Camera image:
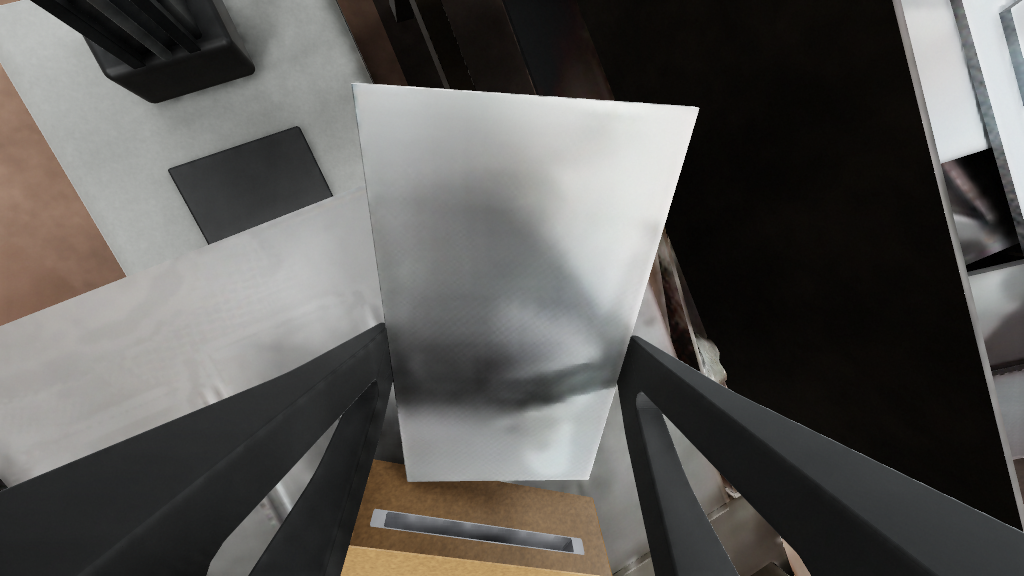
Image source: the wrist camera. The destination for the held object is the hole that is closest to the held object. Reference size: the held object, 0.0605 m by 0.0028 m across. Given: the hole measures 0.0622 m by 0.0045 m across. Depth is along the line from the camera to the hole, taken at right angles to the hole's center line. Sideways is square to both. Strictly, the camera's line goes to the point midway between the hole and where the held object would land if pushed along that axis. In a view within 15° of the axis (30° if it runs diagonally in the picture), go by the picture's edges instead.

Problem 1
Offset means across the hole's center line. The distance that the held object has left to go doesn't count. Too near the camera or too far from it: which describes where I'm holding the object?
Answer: Too far from it.

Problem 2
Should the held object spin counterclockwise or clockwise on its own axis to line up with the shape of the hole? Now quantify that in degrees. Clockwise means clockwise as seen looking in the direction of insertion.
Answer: 0°

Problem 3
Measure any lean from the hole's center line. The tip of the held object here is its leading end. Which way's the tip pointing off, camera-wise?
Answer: Away from the camera.

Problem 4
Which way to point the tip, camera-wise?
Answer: Toward the camera.

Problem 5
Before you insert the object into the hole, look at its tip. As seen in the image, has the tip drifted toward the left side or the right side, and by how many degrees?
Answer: The right side, 14 degrees

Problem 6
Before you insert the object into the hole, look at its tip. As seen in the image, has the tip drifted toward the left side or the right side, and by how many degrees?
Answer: The right side, 14 degrees

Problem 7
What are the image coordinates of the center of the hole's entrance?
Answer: (484, 532)

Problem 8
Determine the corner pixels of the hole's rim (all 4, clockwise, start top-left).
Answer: (387, 511), (571, 538), (574, 552), (383, 527)

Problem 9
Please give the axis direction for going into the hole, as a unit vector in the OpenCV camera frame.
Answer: [-0.36, 0.82, 0.45]

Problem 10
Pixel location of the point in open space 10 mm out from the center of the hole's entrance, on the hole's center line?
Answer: (495, 515)

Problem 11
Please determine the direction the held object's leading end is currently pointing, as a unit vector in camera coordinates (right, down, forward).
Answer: [-0.07, 0.85, 0.52]

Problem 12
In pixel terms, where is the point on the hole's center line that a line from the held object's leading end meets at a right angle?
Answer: (495, 516)

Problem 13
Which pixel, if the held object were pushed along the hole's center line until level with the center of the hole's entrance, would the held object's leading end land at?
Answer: (489, 493)

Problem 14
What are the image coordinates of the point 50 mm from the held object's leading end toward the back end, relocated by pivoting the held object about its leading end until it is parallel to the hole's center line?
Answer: (562, 369)

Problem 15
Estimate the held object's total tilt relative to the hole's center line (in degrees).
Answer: 17°
